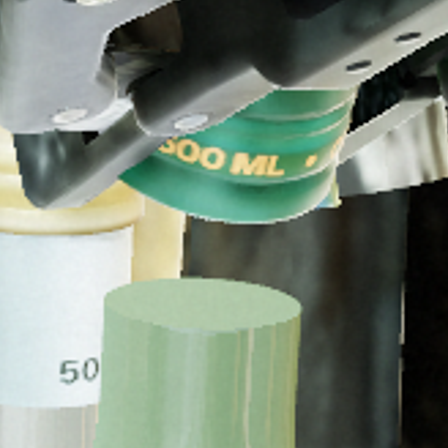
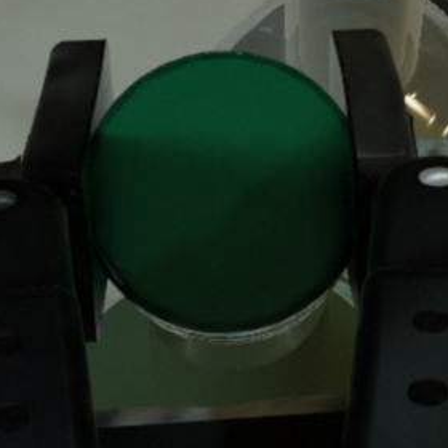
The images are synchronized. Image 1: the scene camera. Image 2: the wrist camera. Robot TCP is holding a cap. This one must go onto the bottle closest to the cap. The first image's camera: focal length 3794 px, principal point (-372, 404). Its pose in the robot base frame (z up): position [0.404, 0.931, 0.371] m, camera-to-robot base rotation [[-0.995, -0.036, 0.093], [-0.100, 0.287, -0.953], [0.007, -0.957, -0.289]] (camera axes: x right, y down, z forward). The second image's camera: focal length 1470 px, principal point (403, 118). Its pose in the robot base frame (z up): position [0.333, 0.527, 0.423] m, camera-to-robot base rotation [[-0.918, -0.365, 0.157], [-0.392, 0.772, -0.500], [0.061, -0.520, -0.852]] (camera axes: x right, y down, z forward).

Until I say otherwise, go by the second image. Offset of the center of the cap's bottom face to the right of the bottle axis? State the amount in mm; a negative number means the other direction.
-0.1

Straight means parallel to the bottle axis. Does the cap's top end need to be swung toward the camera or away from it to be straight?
The top end needs to be swung away from the camera.

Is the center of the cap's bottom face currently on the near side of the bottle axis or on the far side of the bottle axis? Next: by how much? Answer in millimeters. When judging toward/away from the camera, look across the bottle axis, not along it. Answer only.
0.1 mm to the near side

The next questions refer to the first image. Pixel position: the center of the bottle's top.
(201, 303)

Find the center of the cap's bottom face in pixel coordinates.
(209, 162)

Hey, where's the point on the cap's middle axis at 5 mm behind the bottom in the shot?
(218, 129)

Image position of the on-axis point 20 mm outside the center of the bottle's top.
(209, 151)

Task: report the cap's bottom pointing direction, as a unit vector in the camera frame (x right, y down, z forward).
[-0.14, 0.81, 0.57]

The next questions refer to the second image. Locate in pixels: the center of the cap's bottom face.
(229, 217)

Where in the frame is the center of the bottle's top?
(235, 281)

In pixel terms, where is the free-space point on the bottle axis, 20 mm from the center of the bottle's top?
(229, 211)

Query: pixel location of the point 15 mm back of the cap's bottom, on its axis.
(226, 199)

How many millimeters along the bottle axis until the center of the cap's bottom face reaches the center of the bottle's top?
18.6 mm

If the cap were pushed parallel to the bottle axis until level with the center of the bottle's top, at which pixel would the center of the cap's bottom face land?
(234, 282)

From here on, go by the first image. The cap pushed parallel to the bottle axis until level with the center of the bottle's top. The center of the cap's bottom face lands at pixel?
(201, 303)
